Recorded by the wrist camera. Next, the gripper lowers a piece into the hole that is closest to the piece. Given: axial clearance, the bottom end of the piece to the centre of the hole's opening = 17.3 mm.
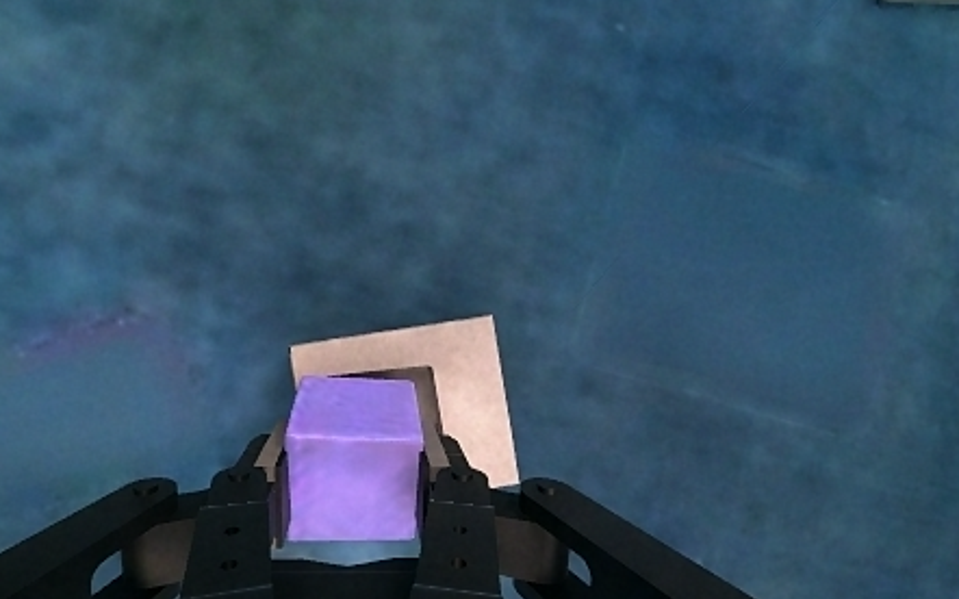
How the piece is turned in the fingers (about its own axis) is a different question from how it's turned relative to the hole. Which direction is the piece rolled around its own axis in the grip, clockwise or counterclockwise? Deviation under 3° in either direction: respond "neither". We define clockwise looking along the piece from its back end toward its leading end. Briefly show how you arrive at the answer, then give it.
Across its leading end, its midline runs from x=300, y=421 to x=411, y=422
Square in the fingers, that would run from x=300, y=421 to x=411, y=422
So it's rolled about 0°
Answer: neither

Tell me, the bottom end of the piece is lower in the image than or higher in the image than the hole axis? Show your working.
Leading end at x=356, y=422, hole at x=384, y=423
Gap along the axis ≈ 17.3 mm
Pushed straight in, it lands at x=359, y=416
Its miss has a component of 7.3 px up in the image
Scale that way ≈ 2.66 px/mm
Offset = 7.3 / 2.66 = 2.7 mm
Answer: higher

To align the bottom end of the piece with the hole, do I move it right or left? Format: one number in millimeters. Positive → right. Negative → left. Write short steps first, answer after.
Leading end at x=356, y=422, hole at x=384, y=423
Gap along the axis ≈ 17.3 mm
Pushed straight in, it lands at x=359, y=416
Its miss has a component of 25.0 px left
Scale that way ≈ 2.64 px/mm
Offset = 25.0 / 2.64 = 9.5 mm
Answer: 9.5

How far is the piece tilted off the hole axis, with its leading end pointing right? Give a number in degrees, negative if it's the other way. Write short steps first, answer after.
Leading end at x=356, y=422
30 mm back along its center line: x=354, y=480
If it were straight, that would be at x=350, y=434
The difference has a component of 3.7 px right
At about 3.54 px/mm, that's 3.7 / 3.54 = 1.0 mm
Its back end leans asin(1.0 / 30) = 2° that way, so its leading end points left
Answer: -2

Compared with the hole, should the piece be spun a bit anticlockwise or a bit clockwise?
anticlockwise

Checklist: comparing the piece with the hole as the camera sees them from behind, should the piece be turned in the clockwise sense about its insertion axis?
No

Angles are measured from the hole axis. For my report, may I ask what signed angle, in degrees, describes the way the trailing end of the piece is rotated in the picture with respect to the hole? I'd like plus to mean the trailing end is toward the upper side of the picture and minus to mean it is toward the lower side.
-27°

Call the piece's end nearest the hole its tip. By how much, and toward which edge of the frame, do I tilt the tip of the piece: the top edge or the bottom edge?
27° toward the bottom edge

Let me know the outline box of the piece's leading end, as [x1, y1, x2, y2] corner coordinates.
[299, 374, 415, 465]

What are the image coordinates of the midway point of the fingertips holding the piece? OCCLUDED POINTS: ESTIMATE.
x=355, y=456

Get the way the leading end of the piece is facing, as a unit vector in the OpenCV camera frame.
[-0.04, -0.40, 0.91]

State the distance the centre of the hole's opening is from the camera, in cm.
18.5 cm

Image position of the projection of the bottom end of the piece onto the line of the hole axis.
x=384, y=430
